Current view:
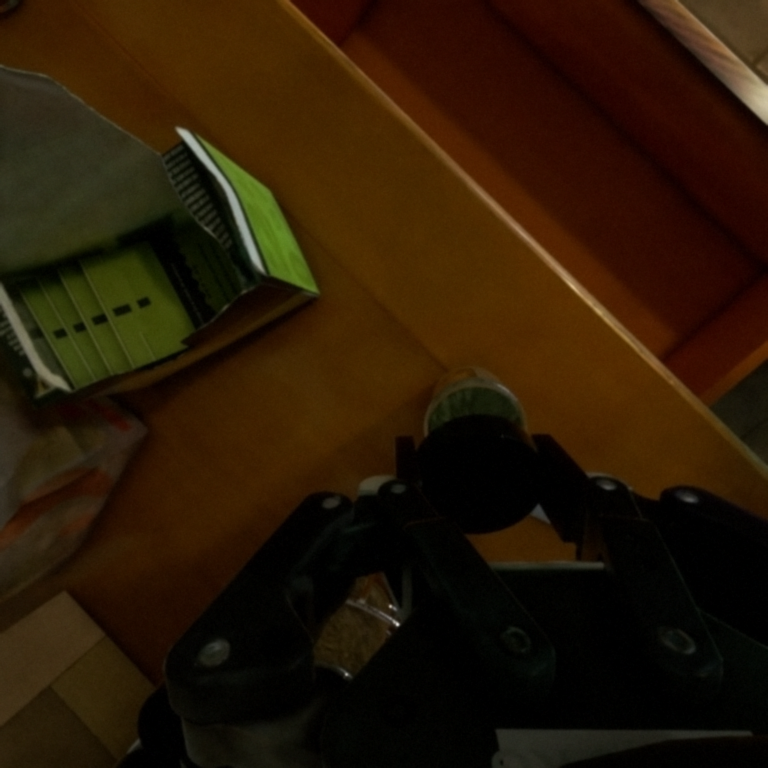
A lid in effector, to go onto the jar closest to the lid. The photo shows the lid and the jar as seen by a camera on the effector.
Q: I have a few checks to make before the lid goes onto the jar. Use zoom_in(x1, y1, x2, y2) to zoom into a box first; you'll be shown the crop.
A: zoom_in(340, 350, 580, 590)
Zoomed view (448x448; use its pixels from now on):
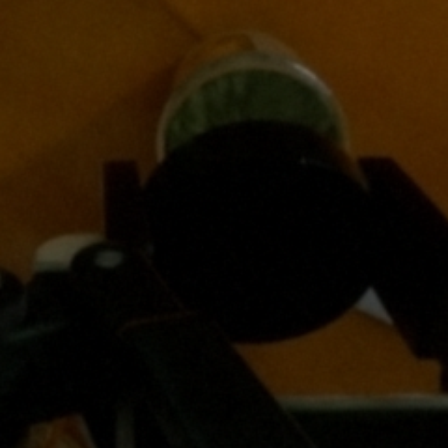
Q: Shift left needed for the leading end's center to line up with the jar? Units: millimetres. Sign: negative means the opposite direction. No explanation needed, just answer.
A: -1.2
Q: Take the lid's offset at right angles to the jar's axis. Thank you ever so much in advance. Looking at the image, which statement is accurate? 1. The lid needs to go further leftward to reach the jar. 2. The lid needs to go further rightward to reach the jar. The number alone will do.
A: 2
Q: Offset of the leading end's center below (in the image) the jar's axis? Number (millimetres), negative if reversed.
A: 8.3
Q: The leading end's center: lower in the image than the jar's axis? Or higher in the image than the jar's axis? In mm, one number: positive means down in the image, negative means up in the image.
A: 8.3
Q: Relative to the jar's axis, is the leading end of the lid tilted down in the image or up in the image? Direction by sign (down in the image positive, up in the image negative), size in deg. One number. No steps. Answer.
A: -22
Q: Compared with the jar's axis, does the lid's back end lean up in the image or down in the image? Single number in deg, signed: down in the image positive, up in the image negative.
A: 22
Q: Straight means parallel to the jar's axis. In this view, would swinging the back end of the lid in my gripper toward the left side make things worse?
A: No
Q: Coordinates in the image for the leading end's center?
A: (250, 216)
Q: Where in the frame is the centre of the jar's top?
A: (253, 150)
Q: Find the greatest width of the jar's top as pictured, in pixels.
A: 172 px
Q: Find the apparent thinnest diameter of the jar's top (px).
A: 164 px
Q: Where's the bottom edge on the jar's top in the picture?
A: (251, 232)
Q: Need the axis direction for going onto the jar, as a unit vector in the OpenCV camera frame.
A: [0.15, -0.11, 0.98]
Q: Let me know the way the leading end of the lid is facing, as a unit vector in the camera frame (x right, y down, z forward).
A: [0.01, -0.48, 0.88]
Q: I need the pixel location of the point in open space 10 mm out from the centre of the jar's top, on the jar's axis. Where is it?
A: (255, 160)
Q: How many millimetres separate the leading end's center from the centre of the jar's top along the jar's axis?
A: Can't tell exactly when looking along the axis: about 15 to 35 mm. A look from the side would help.
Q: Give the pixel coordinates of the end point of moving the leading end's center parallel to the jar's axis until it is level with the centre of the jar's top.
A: (246, 187)
